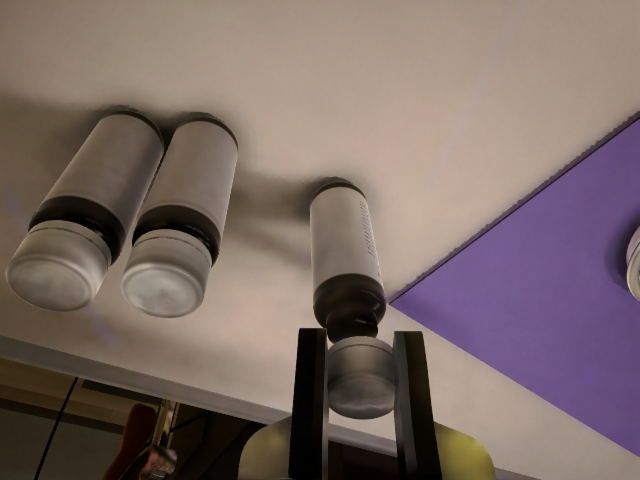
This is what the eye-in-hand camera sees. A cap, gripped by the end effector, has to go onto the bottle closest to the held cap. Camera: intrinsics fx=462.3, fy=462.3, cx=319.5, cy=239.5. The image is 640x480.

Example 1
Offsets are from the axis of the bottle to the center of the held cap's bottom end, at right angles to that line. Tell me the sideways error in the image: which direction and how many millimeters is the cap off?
Right, 1.6 mm
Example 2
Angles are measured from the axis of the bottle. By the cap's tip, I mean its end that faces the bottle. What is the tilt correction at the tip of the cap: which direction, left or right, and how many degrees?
Left, 4°
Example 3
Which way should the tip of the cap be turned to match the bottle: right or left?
Left
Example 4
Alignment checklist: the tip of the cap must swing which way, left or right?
left
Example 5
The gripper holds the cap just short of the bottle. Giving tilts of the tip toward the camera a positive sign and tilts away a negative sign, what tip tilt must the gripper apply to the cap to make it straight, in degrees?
+5°
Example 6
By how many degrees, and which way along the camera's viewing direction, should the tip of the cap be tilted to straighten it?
5° toward the camera
